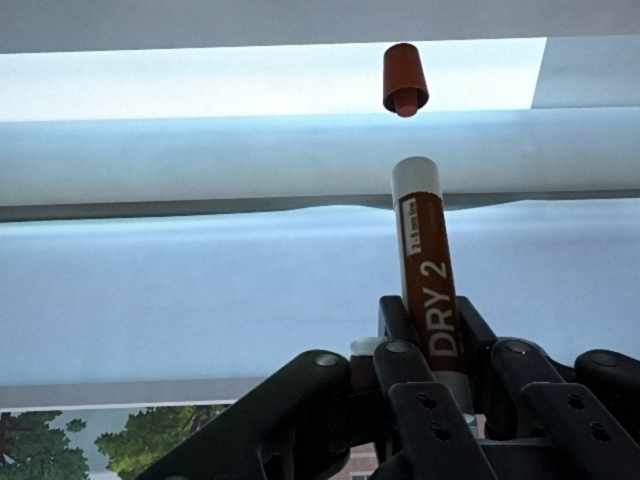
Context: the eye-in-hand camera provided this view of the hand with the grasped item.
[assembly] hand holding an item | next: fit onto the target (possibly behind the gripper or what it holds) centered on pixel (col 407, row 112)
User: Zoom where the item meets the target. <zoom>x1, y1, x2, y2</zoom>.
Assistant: <zoom>310, 40, 550, 280</zoom>
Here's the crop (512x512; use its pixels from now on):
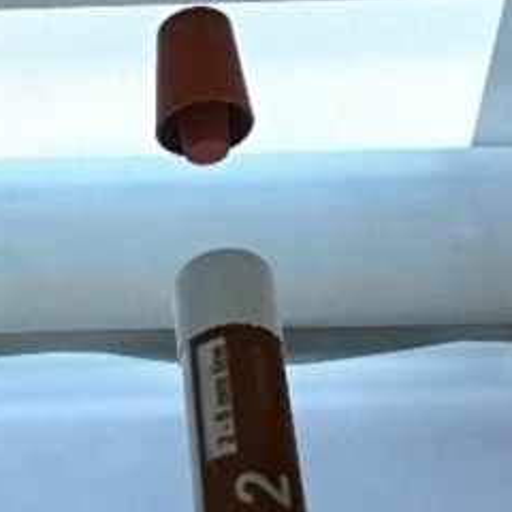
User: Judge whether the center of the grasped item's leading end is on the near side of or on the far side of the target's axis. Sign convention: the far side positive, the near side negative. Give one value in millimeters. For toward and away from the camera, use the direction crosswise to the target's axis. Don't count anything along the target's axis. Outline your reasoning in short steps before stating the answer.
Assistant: Leading end at (222, 280), target at (207, 153)
Gap along the axis ≈ 28.8 mm
Pushed straight on, it lands at (206, 142)
Its miss has a component of 10.9 px to the near side
Scale that way ≈ 3.02 px/mm
Offset = 10.9 / 3.02 = 3.6 mm
=> -3.6
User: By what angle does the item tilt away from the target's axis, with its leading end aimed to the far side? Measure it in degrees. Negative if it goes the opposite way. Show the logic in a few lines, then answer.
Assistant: If it were straight, the item would be seen about 63° from end-on
It's seen about 49° from end-on
Its rear end leans 63 - 49 = 14° to the near side, so its leading end points to the far side
=> 14
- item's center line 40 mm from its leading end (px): (246, 474)
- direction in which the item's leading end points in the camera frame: [0.01, -0.83, 0.55]
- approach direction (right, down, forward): [-0.04, -0.94, 0.34]
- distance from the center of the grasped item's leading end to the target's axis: 3.6 mm
